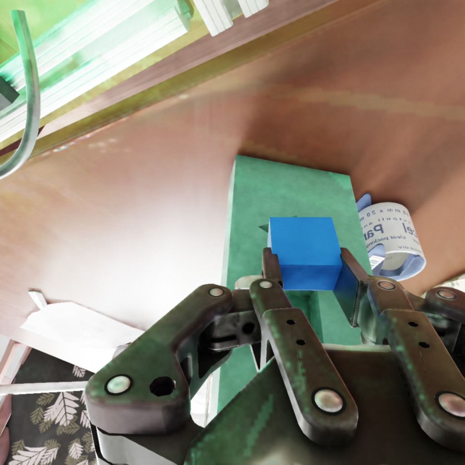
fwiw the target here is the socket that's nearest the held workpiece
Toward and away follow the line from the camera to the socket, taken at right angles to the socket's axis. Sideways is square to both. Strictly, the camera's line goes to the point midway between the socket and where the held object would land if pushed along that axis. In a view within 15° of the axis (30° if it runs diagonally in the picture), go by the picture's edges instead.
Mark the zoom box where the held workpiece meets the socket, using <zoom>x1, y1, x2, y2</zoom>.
<zoom>170, 230, 370, 430</zoom>
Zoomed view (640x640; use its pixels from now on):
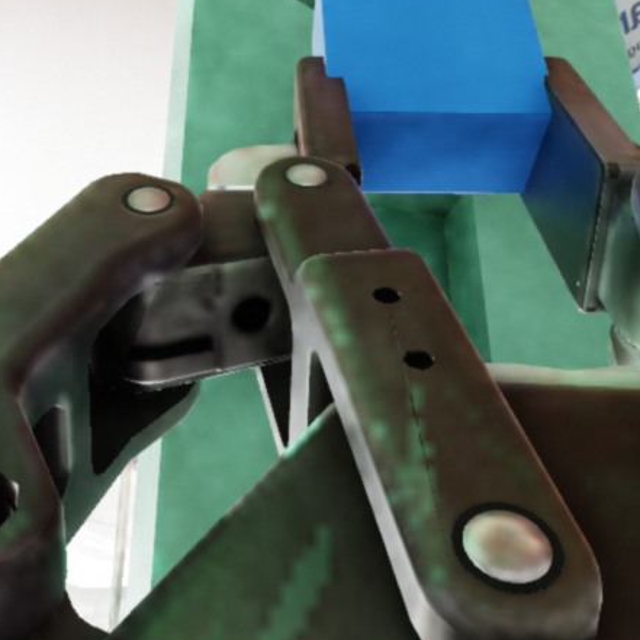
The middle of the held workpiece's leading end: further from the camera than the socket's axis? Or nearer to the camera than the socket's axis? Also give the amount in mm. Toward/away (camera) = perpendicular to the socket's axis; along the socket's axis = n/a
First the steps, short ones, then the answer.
Leading end at (411, 129), socket at (381, 261)
Gap along the axis ≈ 22.6 mm
Pushed straight in, it lands at (368, 192)
Its miss has a component of 47.6 px further from the camera
Scale that way ≈ 4.71 px/mm
Offset = 47.6 / 4.71 = 10.1 mm
Final answer: further, 10.1 mm
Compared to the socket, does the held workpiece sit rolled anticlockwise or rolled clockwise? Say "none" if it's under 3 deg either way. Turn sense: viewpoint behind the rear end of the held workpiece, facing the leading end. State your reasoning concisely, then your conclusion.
Across its leading end, its midline runs from (327, 128) to (494, 130)
Matched to the socket, that would run from (327, 127) to (494, 131)
So it's rolled about 1° anticlockwise
Final answer: none
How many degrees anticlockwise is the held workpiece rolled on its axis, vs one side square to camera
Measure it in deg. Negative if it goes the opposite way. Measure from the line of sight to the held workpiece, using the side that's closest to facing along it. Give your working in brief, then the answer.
Across its leading end, its midline runs from (327, 128) to (494, 130)
Square to the camera, that would run from (329, 112) to (495, 147)
So it's rolled about 15° anticlockwise
Final answer: 15
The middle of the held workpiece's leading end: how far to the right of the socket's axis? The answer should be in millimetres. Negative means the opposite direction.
-8.7
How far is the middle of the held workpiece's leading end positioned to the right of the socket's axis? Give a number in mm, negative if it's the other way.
-8.7
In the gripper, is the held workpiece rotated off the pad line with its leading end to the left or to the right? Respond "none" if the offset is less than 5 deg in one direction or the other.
none
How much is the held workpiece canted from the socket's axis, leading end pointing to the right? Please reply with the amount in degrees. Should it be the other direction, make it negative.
14
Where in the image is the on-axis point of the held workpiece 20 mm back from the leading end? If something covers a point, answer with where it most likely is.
(426, 47)
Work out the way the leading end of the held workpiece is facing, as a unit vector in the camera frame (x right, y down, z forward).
[0.02, 0.71, 0.71]
